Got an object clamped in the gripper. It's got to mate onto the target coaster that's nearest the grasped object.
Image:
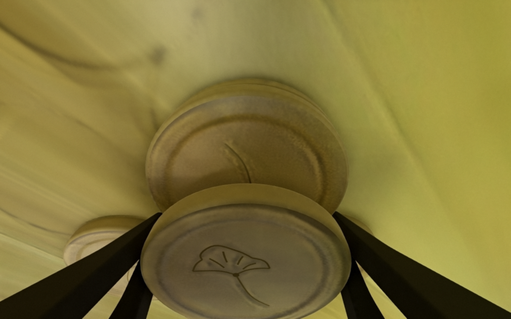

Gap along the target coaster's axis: 0.0122 m
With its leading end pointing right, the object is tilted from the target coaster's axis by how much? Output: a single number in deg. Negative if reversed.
0
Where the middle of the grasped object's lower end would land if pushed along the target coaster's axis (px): (247,233)
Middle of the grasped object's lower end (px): (247,258)
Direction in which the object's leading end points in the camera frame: [-0.01, -0.50, 0.86]
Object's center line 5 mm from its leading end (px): (247,269)
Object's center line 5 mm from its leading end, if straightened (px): (247,270)
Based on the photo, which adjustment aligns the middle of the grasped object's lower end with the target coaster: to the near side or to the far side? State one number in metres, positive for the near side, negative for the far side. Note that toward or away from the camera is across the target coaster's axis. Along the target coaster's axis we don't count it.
0.0263
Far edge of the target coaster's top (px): (247,251)
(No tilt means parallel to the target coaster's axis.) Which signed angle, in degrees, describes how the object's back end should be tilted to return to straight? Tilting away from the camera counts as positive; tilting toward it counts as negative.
+4°
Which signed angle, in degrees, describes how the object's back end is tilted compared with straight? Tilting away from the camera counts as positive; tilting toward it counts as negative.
-4°
